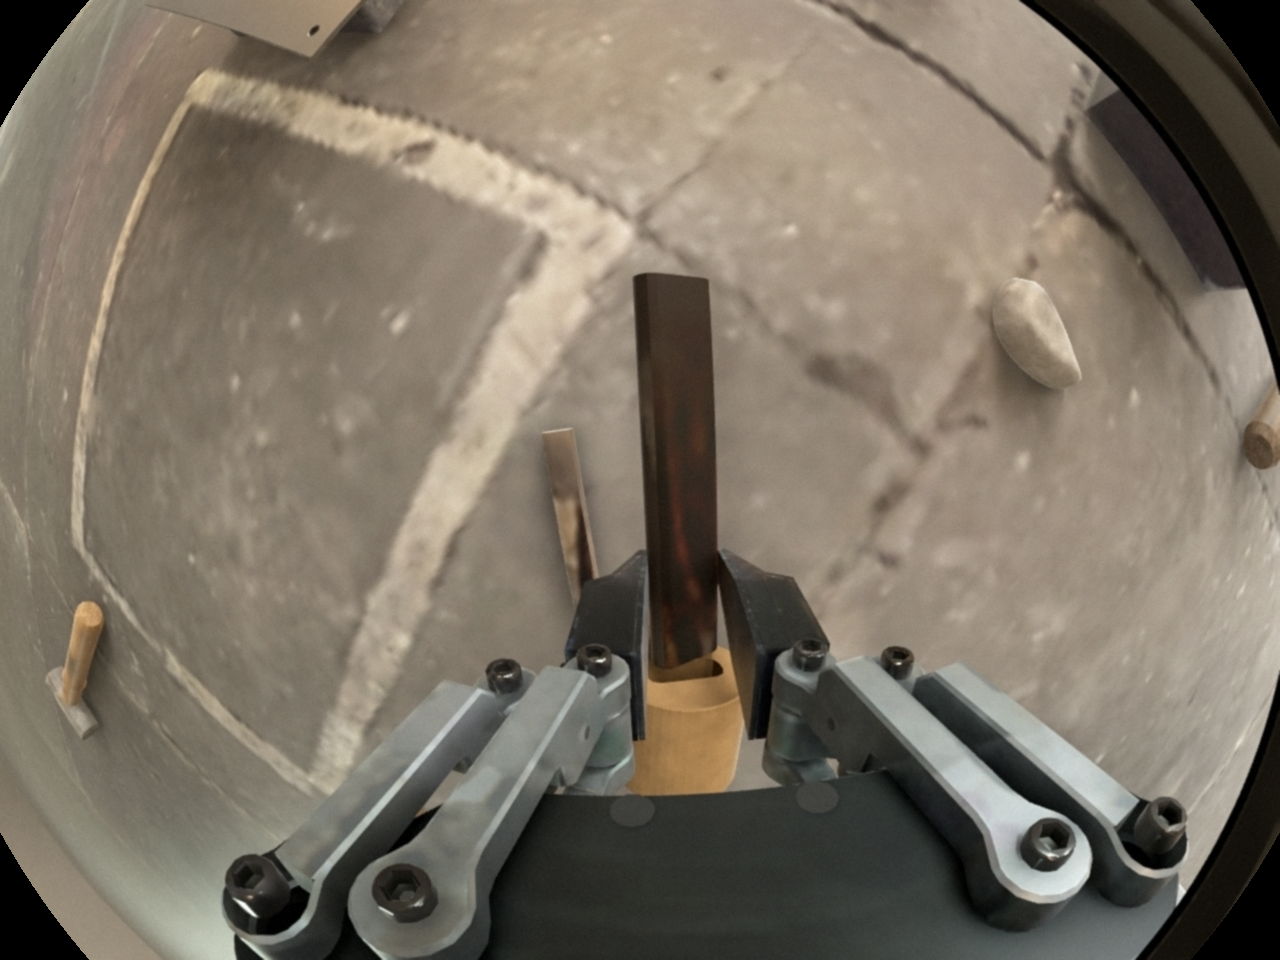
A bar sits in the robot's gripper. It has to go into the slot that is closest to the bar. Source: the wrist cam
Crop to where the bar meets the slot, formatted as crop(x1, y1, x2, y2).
crop(510, 380, 870, 740)
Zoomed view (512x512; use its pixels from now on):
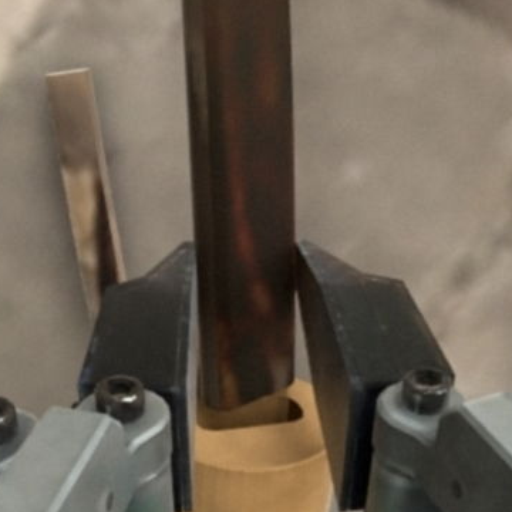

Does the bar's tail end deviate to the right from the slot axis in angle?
no

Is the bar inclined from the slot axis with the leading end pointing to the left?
no

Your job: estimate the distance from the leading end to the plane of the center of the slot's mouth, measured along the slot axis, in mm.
2.3

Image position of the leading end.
[248, 390]

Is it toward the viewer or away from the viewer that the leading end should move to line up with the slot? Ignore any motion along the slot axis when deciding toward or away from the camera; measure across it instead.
toward

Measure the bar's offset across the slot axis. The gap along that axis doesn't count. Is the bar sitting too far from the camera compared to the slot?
Yes

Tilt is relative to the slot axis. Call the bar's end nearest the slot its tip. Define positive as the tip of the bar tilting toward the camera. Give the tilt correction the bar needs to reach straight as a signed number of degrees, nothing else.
2

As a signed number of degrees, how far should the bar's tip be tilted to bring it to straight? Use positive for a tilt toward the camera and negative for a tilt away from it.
+2°

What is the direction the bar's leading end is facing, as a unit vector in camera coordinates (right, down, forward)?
[0.05, 0.98, 0.20]

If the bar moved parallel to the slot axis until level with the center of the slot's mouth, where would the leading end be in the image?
[248, 400]

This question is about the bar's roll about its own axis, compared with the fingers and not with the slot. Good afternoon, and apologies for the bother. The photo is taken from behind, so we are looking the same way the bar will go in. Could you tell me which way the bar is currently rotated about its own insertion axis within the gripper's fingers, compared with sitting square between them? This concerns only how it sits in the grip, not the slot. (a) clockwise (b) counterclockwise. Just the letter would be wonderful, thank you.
b

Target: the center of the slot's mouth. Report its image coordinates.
[248, 413]

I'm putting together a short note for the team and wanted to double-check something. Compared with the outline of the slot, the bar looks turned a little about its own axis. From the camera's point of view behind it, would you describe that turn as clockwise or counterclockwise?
Counterclockwise

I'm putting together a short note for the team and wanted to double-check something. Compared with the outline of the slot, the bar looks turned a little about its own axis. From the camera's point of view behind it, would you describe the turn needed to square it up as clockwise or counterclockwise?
Clockwise

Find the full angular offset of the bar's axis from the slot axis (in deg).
5
